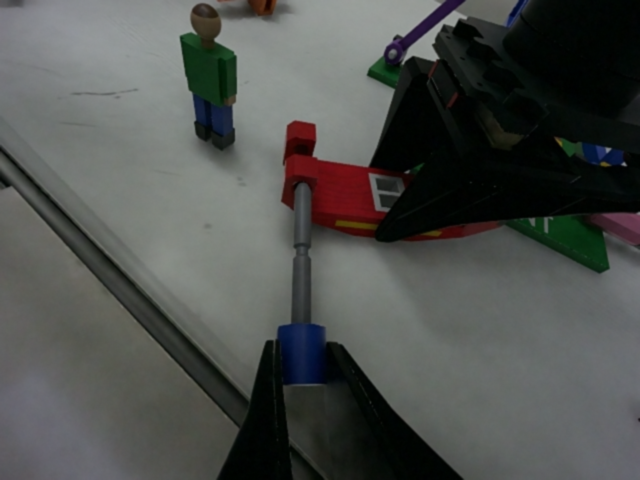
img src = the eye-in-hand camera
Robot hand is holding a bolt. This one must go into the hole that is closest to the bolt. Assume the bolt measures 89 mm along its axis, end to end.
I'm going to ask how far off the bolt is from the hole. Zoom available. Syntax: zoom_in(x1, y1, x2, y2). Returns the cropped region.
zoom_in(230, 120, 360, 250)
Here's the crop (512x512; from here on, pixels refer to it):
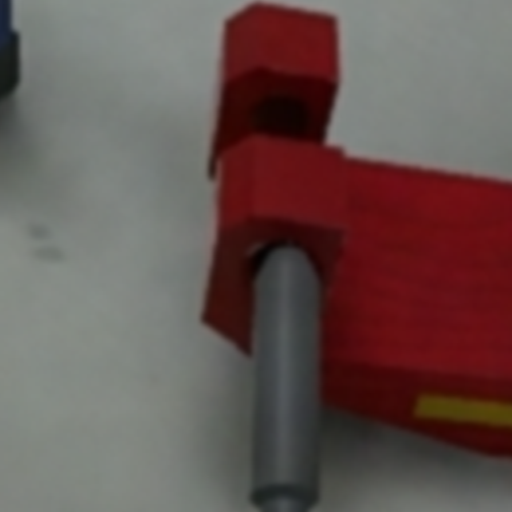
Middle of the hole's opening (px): (280, 123)
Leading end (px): (287, 257)
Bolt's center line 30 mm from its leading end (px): (285, 466)
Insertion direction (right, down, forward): [-0.04, -0.84, 0.55]
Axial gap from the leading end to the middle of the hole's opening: 30 mm
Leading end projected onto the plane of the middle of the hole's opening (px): (285, 103)

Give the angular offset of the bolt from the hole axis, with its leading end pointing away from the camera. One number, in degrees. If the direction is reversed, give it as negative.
-5.3

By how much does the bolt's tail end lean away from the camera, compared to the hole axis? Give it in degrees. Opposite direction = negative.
5.3

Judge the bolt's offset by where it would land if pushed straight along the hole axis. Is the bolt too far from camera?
No

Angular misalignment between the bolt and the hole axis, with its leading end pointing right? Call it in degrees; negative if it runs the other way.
1.2
